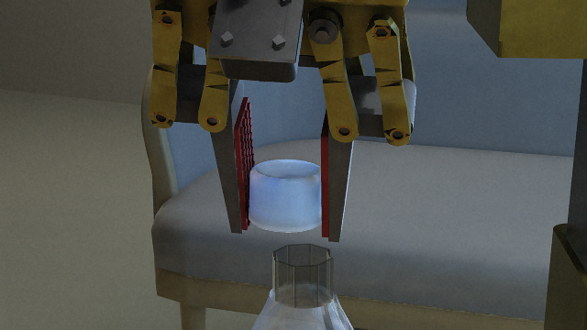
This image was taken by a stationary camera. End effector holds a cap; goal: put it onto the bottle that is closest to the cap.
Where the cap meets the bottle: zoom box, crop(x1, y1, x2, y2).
crop(210, 140, 360, 290)
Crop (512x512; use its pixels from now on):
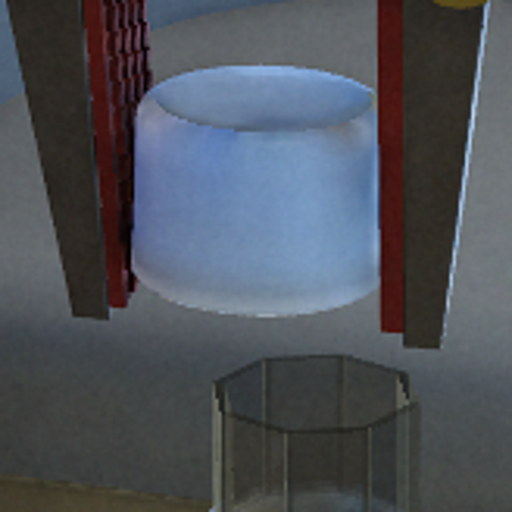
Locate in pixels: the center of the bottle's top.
(315, 392)
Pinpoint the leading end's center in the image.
(260, 272)
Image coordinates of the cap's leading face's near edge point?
(258, 320)
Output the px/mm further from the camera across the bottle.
3.2
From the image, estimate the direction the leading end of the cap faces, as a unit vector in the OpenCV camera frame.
[-0.02, 0.95, 0.30]
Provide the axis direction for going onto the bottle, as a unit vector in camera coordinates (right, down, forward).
[-0.01, 0.95, 0.30]
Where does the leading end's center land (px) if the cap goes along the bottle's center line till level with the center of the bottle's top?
(259, 380)
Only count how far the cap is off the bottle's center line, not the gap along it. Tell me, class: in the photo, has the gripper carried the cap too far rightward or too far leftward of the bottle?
It has carried it too far leftward.
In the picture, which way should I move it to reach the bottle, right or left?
right
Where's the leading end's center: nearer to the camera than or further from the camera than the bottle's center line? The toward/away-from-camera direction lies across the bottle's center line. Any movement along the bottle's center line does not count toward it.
Further
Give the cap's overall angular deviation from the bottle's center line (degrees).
1 degree
